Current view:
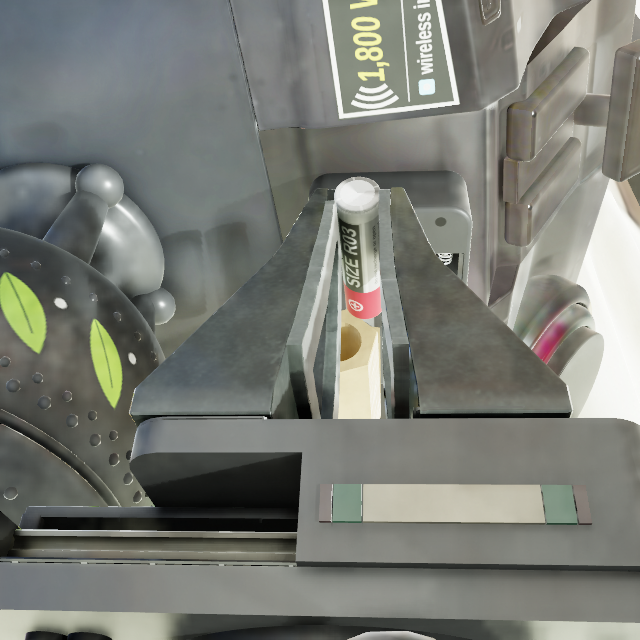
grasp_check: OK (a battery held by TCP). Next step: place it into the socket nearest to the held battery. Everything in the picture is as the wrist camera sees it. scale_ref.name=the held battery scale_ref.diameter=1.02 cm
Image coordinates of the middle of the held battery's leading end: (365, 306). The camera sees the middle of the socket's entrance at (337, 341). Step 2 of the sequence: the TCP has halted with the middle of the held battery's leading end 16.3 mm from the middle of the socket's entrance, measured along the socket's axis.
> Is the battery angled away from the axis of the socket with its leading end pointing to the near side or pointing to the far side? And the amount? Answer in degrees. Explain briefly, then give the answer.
If it were straight, the battery would be seen about 36° from end-on
It's seen about 34° from end-on
Its rear end leans 36 - 34 = 2° to the near side, so its leading end points to the far side
Final answer: 2° to the far side
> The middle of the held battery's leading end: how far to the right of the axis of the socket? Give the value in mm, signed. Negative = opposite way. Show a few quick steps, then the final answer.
Leading end at (365, 306), socket at (337, 341)
Gap along the axis ≈ 16.3 mm
Pushed straight in, it lands at (367, 340)
Its miss has a component of 29.9 px right
Scale that way ≈ 3.5 px/mm
Offset = 29.9 / 3.5 = 8.5 mm
Final answer: 8.5
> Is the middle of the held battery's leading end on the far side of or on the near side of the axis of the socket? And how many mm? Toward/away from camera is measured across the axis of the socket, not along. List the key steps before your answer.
Leading end at (365, 306), socket at (337, 341)
Gap along the axis ≈ 16.3 mm
Pushed straight in, it lands at (367, 340)
Its miss has a component of 1.7 px to the near side
Scale that way ≈ 2.91 px/mm
Offset = 1.7 / 2.91 = 0.6 mm
Final answer: 0.6 mm to the near side
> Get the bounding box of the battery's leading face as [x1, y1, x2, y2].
[347, 291, 384, 322]
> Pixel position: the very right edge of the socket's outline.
(361, 339)
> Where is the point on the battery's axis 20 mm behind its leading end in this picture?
(362, 261)
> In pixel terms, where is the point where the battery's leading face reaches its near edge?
(367, 322)
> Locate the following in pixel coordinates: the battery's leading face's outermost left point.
(347, 308)
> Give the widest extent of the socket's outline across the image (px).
48
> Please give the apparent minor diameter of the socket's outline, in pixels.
39
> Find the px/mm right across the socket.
3.5
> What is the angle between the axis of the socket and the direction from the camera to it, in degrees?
34
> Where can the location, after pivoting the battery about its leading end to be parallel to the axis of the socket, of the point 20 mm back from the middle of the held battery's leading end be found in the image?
(362, 258)
